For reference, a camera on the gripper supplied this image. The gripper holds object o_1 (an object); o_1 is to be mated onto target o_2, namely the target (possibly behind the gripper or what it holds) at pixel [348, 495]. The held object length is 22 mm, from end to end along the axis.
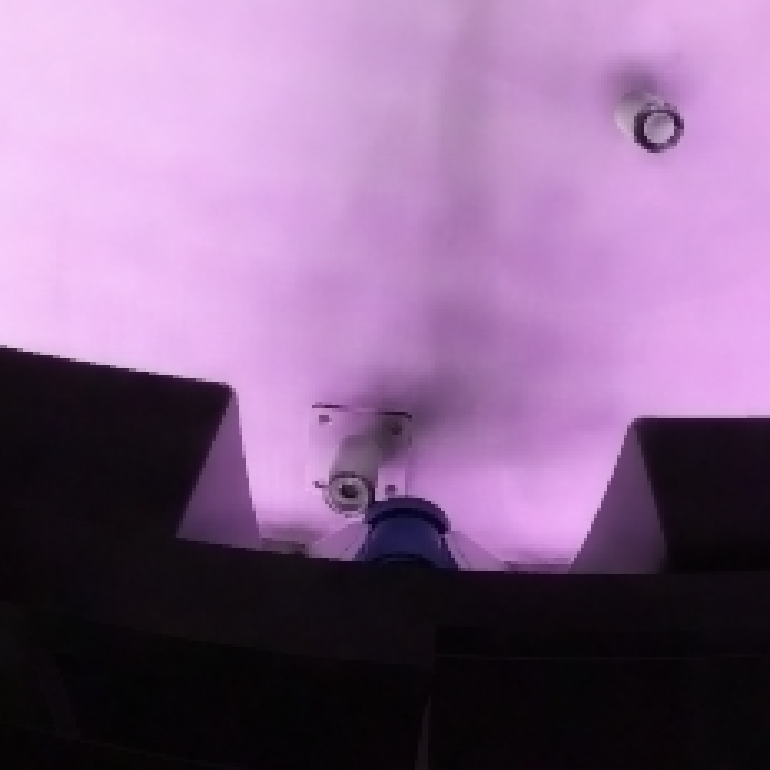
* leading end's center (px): (406, 528)
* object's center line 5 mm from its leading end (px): (405, 547)
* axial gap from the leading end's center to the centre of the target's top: 3.0 mm
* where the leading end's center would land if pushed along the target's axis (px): (407, 519)
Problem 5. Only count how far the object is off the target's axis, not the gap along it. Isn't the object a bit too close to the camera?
No
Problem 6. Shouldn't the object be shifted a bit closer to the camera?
Yes
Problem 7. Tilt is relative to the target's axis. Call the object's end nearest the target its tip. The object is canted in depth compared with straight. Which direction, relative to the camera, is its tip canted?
Toward the camera
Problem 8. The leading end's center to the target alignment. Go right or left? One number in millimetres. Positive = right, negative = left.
-9.9
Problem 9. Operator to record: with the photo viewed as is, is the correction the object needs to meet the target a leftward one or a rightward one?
Leftward
